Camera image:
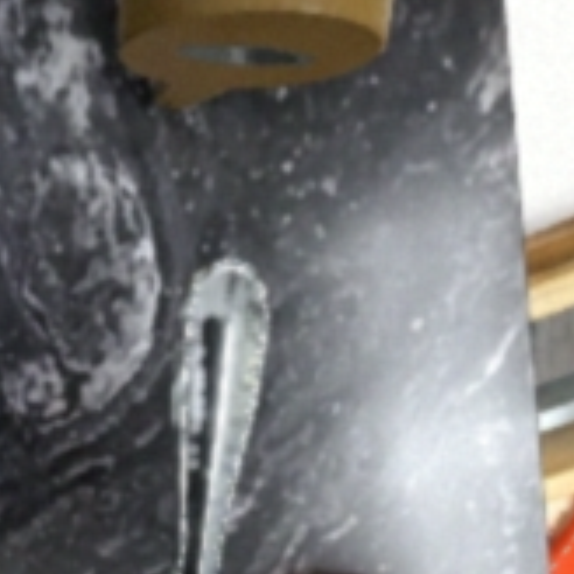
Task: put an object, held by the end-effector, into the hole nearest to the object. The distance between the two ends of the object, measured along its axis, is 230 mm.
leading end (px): (231, 257)
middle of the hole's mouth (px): (247, 56)
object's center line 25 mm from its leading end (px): (217, 385)
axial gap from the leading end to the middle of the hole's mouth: 33 mm
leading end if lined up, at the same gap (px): (229, 257)
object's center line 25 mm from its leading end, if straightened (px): (219, 385)
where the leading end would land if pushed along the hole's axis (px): (248, 60)
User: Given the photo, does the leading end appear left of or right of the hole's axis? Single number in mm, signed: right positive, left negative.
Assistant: 0
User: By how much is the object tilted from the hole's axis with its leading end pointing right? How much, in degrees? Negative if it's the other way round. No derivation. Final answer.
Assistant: 1
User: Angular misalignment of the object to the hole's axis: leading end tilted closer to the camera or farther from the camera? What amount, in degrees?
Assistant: 4 degrees farther
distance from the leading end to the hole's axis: 2 mm
